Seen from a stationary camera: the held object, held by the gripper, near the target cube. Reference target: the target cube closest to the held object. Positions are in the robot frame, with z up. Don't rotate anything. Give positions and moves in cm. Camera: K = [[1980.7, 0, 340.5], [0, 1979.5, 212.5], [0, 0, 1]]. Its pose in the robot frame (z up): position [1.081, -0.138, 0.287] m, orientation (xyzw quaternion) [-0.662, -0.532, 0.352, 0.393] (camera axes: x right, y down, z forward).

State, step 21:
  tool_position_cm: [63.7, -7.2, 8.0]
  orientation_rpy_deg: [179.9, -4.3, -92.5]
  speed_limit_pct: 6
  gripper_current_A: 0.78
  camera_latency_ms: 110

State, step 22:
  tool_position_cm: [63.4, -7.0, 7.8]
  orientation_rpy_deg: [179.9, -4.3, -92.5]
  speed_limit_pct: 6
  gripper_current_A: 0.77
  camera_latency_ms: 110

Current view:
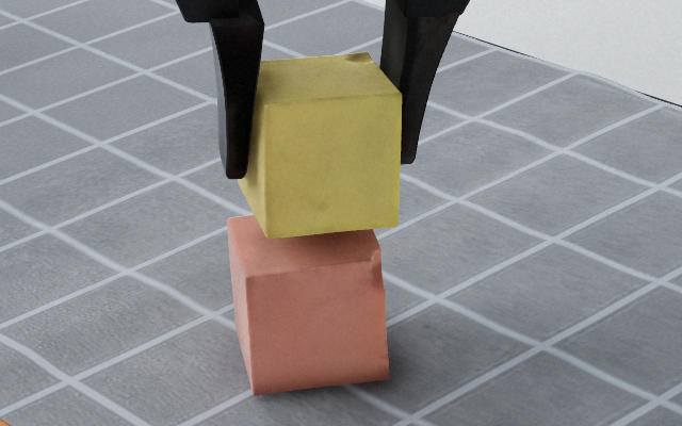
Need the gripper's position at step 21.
[63.7, -7.2, 8.0]
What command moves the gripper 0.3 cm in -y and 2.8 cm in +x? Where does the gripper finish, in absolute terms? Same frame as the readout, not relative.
[66.2, -7.3, 7.8]
